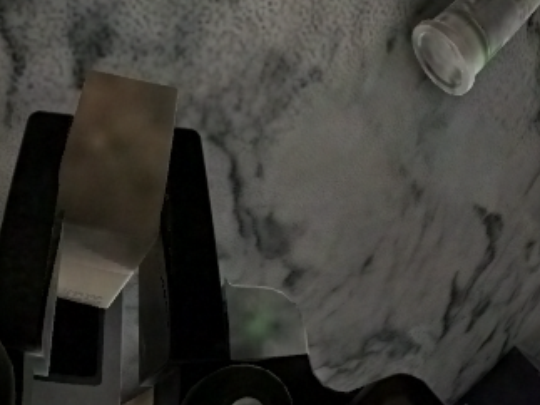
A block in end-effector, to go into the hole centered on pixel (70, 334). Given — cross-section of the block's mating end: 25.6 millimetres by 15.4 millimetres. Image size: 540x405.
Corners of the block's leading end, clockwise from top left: [75, 219], [124, 229], [108, 309], [55, 298]
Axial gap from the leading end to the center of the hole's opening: 1.47 cm
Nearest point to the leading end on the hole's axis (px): [65, 320]
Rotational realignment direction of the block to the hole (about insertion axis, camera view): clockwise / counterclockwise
counterclockwise
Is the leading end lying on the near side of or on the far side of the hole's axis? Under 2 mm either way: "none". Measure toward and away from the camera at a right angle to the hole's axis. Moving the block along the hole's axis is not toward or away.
Far side
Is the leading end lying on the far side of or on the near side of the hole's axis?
Far side
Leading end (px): [91, 263]
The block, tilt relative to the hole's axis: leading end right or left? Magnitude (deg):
1 degree left
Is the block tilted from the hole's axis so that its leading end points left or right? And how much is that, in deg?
1 degree left
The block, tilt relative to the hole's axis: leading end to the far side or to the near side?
Far side
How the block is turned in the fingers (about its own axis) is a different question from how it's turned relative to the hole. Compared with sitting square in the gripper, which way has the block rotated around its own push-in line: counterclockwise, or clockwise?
It has rotated clockwise, by 8 degrees.
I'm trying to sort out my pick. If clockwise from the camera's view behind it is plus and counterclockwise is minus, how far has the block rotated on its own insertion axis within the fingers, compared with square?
8°
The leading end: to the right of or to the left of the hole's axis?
Right
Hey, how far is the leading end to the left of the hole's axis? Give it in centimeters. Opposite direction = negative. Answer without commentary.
-1.02
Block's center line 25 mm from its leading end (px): [93, 242]
